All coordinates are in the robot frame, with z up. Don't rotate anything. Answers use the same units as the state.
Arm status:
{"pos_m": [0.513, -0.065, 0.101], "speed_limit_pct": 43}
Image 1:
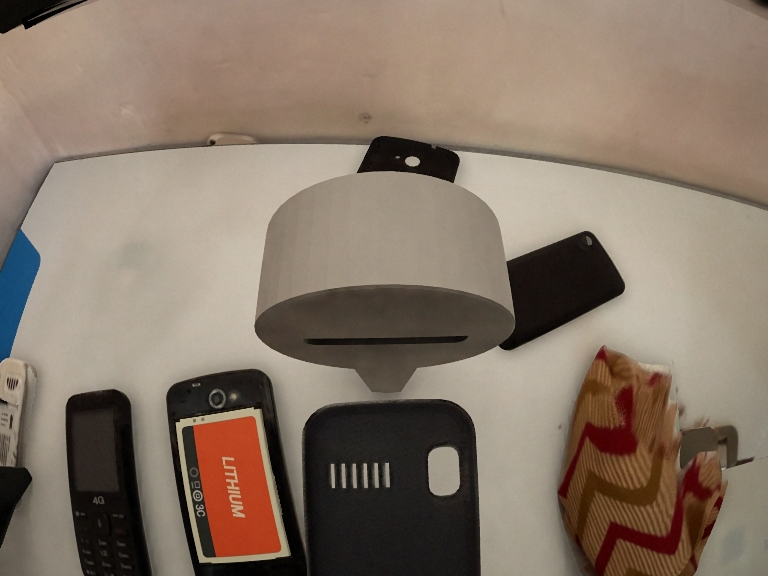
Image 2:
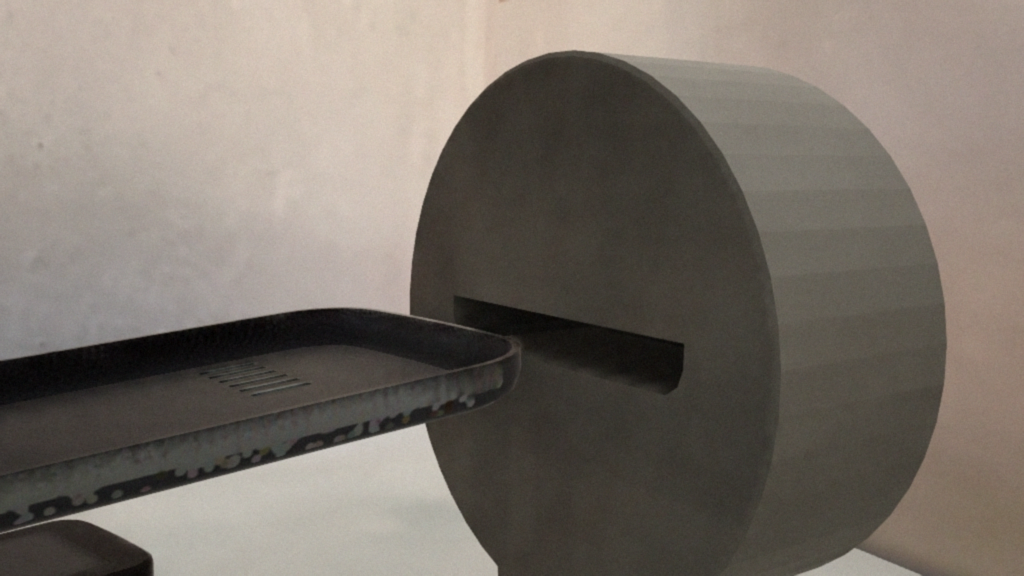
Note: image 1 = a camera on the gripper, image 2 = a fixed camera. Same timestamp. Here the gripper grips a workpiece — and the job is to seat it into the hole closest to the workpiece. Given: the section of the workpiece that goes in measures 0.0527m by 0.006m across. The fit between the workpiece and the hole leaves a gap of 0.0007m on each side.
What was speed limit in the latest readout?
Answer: 43%
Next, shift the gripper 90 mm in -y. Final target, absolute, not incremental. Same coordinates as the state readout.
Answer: [0.513, -0.155, 0.101]
